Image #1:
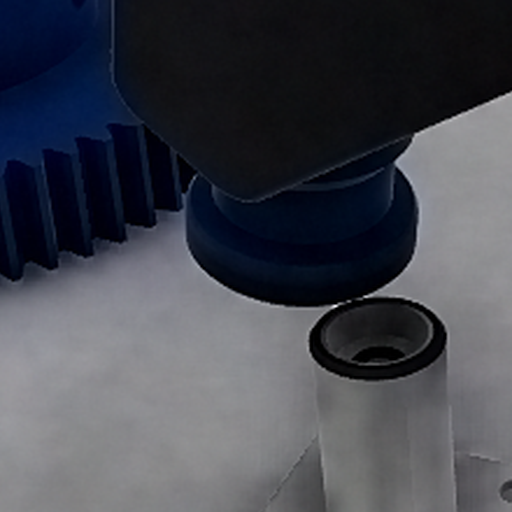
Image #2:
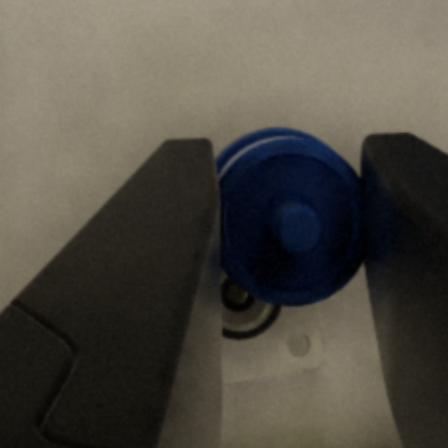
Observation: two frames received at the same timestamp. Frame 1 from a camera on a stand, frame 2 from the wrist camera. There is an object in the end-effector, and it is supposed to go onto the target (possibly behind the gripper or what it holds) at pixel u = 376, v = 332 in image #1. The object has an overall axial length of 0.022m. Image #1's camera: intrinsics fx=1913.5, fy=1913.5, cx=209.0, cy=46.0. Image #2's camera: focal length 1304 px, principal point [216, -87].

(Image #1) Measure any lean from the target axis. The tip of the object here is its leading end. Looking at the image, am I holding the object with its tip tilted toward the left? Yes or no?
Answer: Yes
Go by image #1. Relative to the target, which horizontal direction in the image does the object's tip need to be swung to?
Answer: Right
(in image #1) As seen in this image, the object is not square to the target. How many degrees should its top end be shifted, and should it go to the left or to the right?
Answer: 6 degrees, to the left
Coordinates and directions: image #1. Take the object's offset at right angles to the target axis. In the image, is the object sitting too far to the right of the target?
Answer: No
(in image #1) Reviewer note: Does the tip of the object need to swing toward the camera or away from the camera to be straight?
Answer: The tip needs to swing 6° toward the camera.
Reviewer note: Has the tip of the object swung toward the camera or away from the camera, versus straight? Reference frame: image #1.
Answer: The tip has swung 6° away from the camera.
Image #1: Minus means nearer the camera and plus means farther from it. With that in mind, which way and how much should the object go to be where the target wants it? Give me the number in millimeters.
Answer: -7.3 mm
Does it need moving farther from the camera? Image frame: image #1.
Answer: No.
